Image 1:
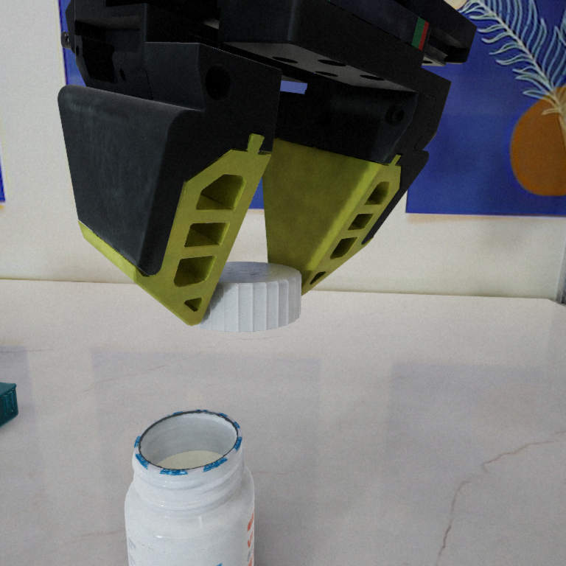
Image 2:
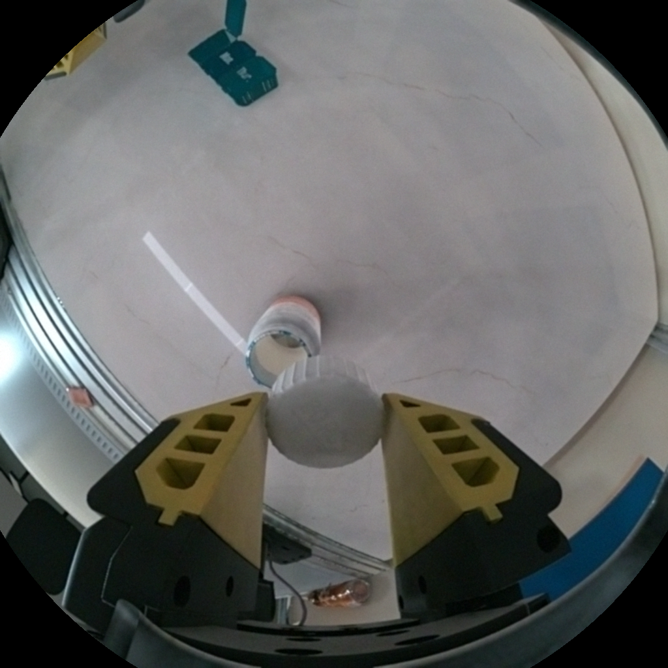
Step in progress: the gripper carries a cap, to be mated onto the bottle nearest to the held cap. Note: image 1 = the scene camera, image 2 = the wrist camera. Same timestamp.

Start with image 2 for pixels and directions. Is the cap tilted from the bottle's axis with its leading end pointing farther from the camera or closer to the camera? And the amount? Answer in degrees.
0°
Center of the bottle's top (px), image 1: [189, 436]
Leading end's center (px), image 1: [241, 312]
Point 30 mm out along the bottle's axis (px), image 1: [186, 353]
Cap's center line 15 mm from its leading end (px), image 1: [241, 271]
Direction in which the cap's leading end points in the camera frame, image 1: [-0.02, 0.98, 0.22]
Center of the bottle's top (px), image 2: [278, 363]
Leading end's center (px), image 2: [324, 404]
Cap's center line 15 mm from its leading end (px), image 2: [325, 428]
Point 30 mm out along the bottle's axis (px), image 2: [268, 392]
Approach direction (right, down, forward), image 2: [-0.05, -0.31, 0.95]
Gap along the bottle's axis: 38.8 mm
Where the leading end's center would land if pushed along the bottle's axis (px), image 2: [323, 363]
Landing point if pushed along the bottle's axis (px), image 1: [242, 410]
